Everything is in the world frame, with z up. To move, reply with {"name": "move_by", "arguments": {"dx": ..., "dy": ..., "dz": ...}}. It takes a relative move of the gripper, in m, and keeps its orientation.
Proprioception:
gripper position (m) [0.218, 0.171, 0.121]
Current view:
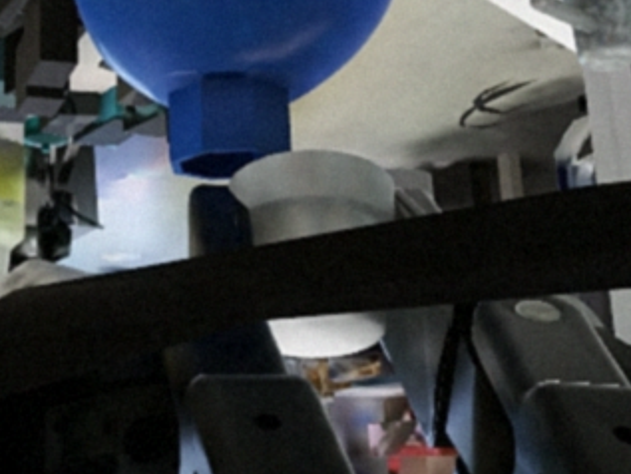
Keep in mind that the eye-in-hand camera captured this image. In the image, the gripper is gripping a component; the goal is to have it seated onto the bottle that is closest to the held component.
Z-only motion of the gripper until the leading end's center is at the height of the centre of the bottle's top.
{"name": "move_by", "arguments": {"dx": 0.000, "dy": 0.000, "dz": -0.005}}
